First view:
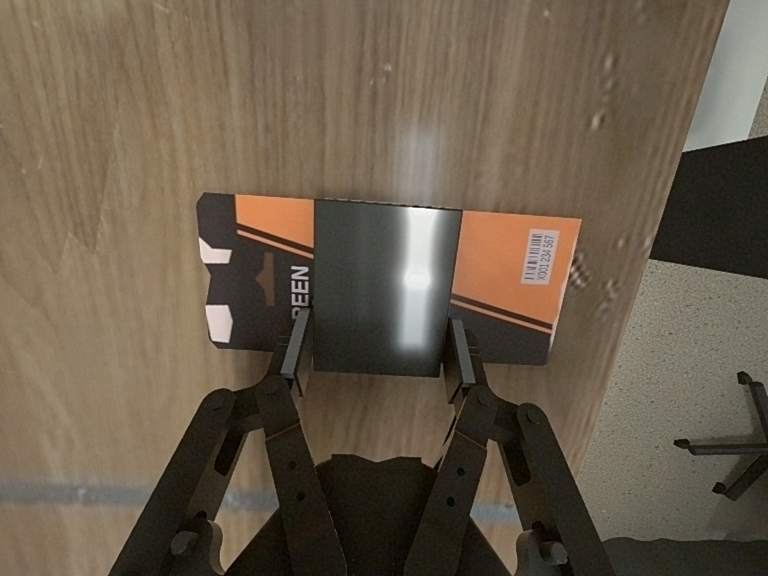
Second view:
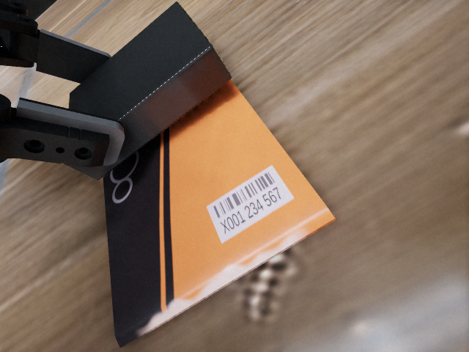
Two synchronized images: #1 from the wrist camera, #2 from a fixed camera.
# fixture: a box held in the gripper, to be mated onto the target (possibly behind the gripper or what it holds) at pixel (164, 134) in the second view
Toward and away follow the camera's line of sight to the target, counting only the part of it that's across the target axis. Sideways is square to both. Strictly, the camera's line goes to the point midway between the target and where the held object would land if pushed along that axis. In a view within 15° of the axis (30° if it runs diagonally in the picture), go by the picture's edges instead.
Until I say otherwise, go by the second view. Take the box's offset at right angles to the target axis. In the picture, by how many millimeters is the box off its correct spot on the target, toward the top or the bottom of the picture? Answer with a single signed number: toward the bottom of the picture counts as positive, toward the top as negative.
-9 mm
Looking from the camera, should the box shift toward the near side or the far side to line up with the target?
Near side
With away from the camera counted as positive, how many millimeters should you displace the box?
-24 mm
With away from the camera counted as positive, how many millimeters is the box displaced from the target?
24 mm
